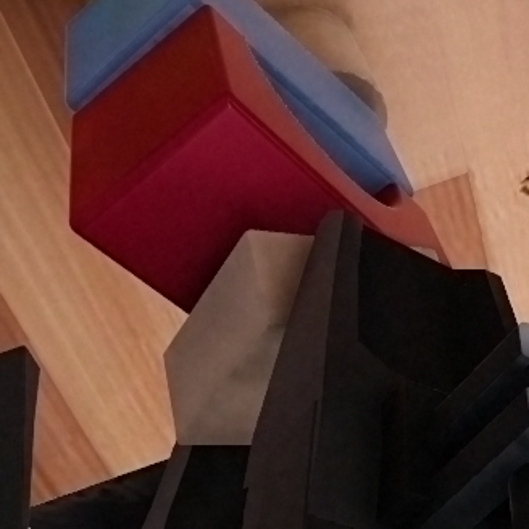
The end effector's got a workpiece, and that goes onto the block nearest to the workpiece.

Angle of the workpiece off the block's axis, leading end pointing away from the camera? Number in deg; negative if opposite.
-15

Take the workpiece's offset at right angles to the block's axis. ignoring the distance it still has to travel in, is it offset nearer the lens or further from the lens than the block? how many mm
nearer the lens, 1.6 mm

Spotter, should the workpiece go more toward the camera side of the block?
No

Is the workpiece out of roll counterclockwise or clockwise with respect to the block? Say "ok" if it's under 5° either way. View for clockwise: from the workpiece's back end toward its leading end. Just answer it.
counterclockwise
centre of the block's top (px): (291, 280)
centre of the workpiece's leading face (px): (298, 300)
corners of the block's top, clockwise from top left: (65, 231), (230, 94), (480, 322), (338, 426)
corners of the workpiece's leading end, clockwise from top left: (245, 227), (437, 246), (340, 360), (160, 354)
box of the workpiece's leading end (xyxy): [160, 227, 437, 360]
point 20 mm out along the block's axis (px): (320, 384)
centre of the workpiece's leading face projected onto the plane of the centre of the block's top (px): (290, 272)
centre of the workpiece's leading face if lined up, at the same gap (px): (299, 309)
